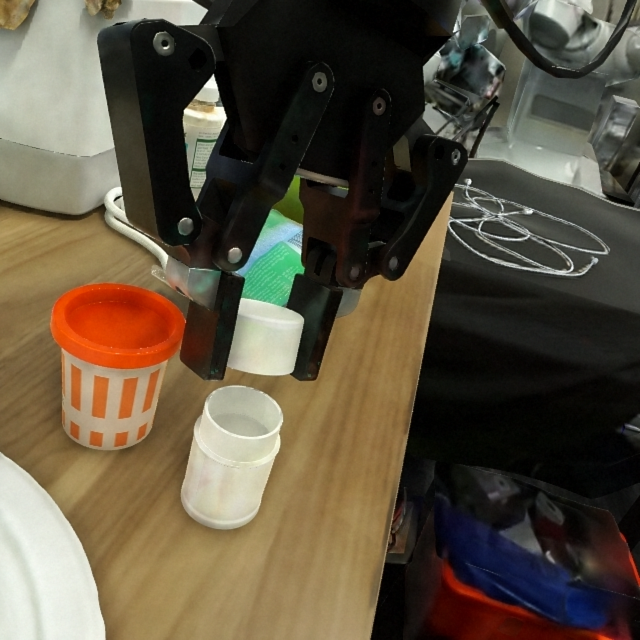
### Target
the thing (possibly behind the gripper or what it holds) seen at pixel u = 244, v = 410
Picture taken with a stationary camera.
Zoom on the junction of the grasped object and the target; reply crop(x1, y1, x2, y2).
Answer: crop(120, 250, 330, 460)
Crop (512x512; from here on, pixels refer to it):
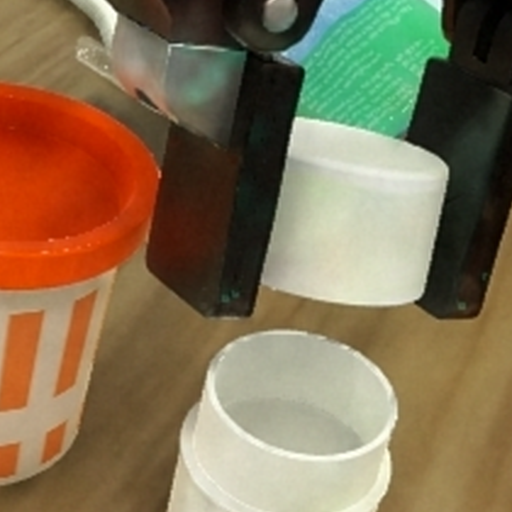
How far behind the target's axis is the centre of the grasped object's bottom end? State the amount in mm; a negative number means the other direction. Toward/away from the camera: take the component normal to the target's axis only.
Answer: 4.9
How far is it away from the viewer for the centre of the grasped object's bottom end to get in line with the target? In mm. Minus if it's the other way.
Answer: -4.9
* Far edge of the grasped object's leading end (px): (325, 244)
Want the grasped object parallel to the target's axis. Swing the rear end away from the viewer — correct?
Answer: No
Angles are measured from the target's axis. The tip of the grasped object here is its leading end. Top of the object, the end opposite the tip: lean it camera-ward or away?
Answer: Camera-ward
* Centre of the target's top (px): (303, 390)
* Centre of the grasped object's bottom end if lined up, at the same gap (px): (329, 292)
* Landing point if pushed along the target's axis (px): (291, 367)
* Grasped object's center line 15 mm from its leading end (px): (337, 173)
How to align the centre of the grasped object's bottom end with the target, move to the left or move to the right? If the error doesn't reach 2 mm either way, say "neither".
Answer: Right
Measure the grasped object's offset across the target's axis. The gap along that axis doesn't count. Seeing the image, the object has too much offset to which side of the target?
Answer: The left
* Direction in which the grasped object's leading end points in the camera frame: [-0.22, 0.96, 0.17]
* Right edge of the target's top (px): (398, 414)
